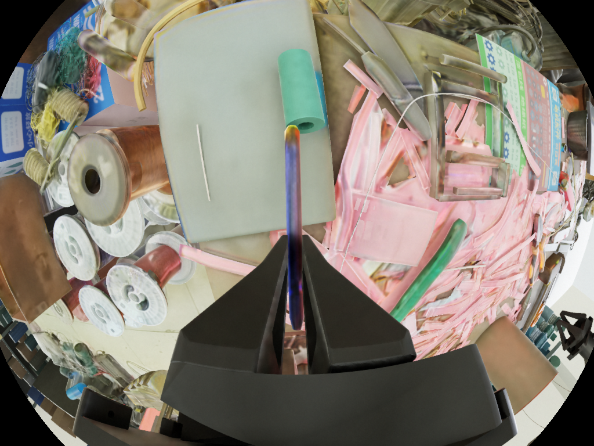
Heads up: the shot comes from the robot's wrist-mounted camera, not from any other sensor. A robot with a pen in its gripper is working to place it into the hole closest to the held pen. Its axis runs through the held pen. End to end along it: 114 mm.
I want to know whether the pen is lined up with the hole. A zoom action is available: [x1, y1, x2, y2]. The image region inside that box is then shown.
[240, 90, 340, 190]
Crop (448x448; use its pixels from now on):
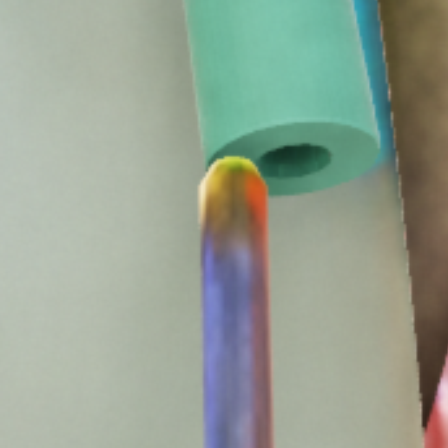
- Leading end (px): (232, 165)
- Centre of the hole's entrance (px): (293, 161)
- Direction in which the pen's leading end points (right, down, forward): [-0.02, -1.00, 0.00]

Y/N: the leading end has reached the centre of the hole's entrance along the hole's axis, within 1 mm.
Yes
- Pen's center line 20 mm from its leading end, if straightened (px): (252, 314)
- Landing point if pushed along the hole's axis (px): (231, 159)
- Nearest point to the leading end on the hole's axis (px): (294, 167)

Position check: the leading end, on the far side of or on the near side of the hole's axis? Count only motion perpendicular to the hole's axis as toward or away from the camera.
Near side

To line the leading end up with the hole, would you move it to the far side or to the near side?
Far side

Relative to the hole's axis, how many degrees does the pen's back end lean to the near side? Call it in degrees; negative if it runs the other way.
0
